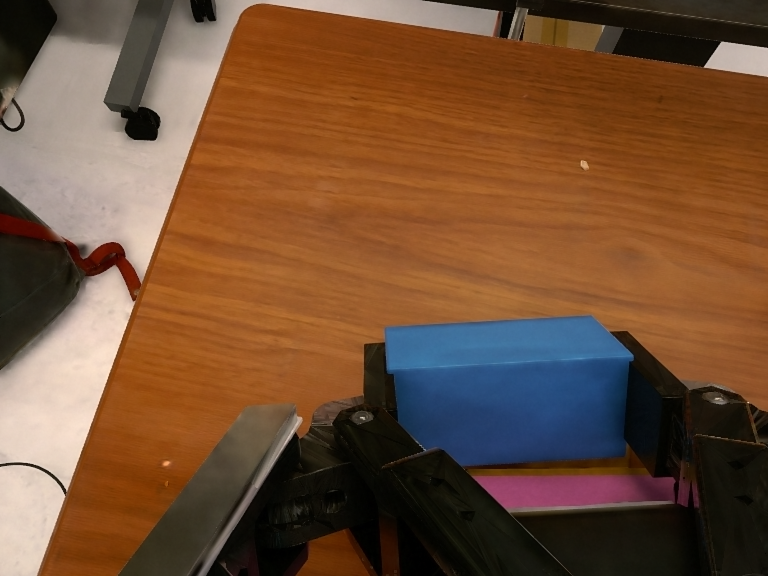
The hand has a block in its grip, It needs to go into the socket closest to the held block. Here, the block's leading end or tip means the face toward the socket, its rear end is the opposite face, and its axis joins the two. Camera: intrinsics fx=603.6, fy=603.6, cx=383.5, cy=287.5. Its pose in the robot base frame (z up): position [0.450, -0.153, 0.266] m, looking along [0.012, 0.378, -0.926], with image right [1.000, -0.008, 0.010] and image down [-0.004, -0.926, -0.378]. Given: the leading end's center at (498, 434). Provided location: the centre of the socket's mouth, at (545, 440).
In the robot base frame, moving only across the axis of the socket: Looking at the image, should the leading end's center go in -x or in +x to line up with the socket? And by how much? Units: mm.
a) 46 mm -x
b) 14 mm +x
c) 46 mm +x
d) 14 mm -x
b
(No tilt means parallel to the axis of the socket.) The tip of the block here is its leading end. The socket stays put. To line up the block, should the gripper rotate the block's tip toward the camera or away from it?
Rotate the tip 7° toward the camera.
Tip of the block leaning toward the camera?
No
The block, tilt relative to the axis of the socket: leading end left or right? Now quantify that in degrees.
right, 1°
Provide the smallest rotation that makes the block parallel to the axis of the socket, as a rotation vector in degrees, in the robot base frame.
[-6, 2, -2]
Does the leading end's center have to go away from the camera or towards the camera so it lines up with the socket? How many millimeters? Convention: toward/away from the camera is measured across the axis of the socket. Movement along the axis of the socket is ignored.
away, 8 mm
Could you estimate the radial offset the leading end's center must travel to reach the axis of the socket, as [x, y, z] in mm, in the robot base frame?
[14.5, 2.4, -3.7]
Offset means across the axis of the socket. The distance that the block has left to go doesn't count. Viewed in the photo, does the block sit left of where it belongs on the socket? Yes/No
Yes
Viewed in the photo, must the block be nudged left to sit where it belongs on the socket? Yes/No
No
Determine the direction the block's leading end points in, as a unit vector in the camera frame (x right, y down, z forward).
[0.05, 0.95, 0.30]
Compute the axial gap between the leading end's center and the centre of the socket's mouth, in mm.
4 mm
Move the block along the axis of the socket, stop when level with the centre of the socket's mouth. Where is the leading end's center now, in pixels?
(497, 447)
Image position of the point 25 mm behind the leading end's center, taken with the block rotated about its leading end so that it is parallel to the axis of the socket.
(501, 347)
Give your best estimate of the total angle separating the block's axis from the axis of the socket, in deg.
7°
